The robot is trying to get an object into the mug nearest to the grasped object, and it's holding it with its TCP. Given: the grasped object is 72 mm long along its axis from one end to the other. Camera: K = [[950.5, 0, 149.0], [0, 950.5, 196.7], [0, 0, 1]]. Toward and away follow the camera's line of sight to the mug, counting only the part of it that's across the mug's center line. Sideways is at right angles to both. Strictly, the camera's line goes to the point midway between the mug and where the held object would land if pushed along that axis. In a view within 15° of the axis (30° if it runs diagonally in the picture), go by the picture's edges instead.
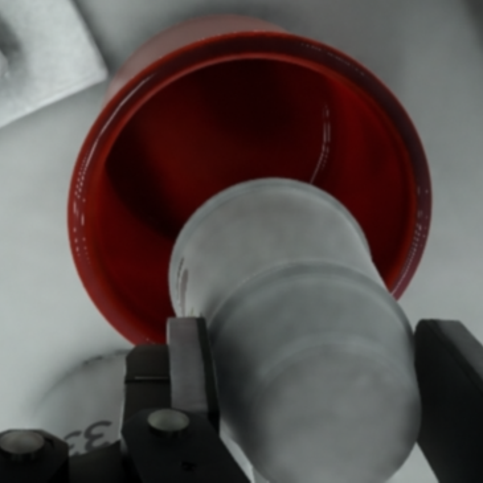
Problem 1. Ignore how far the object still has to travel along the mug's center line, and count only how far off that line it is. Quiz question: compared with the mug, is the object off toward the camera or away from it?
Away from it
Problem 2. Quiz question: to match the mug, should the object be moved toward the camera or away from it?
Toward it
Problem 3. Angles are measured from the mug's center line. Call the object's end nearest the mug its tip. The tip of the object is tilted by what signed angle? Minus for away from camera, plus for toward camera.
-4.3°
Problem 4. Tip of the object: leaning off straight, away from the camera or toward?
Away
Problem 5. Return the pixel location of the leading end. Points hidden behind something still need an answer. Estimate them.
(269, 275)
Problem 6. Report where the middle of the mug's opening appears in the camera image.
(248, 217)
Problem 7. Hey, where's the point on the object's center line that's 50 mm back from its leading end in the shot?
(309, 369)
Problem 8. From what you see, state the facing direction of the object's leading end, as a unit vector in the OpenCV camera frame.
[-0.02, -0.25, 0.97]
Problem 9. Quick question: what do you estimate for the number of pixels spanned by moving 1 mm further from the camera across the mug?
3.7
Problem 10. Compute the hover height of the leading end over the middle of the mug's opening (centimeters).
2.6 cm
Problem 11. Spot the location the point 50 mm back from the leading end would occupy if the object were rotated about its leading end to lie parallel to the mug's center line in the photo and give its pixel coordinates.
(314, 388)
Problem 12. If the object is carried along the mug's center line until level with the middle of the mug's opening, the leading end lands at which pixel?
(253, 234)
